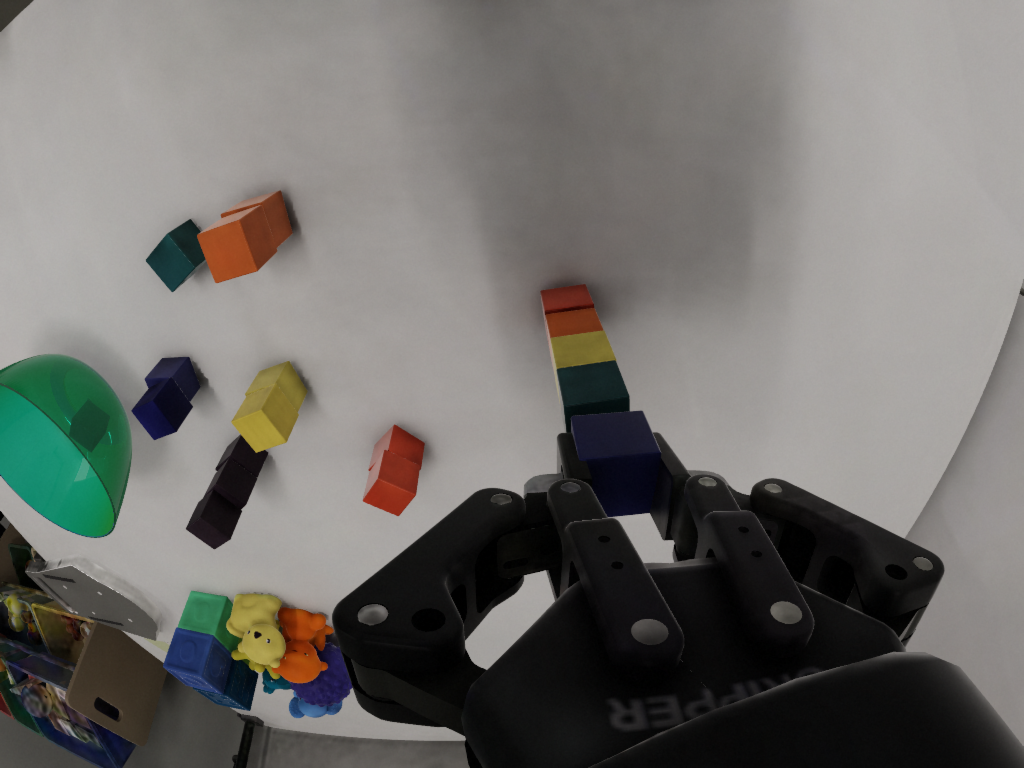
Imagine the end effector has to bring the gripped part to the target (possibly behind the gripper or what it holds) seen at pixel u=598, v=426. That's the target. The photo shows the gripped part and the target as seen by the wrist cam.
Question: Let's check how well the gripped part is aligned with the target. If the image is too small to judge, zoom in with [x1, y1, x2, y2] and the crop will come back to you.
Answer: [490, 300, 710, 520]
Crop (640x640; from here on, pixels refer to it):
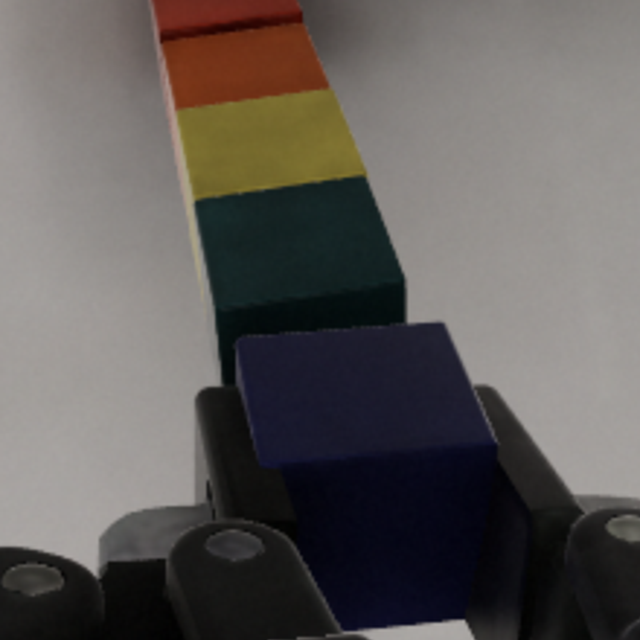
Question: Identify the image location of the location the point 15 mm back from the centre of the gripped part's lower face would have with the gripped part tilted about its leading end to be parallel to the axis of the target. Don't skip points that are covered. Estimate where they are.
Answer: (363, 501)
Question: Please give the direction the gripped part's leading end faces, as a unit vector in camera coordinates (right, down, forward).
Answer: [0.00, -0.47, 0.88]
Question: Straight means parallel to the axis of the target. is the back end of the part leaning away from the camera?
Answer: no
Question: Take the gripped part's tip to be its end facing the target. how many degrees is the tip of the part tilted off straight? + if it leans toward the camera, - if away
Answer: -8°
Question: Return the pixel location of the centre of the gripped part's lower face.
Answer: (339, 414)
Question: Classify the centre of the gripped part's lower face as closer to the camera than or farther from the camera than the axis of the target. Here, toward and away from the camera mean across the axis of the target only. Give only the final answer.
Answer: closer
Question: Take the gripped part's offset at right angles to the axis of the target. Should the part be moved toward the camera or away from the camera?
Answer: away from the camera
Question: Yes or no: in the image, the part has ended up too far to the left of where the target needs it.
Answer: No
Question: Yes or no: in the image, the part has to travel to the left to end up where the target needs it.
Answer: Yes
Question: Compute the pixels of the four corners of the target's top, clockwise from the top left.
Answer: (212, 307), (408, 278), (408, 423), (228, 451)
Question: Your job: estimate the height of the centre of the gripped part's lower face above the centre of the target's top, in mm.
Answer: 15.2
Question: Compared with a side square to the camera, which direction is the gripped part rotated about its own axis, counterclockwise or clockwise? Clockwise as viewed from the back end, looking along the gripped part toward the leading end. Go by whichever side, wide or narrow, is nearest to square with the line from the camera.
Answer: clockwise
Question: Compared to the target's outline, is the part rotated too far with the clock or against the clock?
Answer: with
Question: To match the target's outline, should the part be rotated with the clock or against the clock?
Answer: against
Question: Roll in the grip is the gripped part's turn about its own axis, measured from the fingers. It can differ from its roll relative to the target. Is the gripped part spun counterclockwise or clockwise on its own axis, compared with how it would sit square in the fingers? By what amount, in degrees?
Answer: 5 degrees counterclockwise
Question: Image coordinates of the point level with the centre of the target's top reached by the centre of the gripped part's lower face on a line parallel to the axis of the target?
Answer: (317, 336)
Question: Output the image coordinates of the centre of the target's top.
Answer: (315, 368)
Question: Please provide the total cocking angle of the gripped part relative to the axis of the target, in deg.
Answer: 8
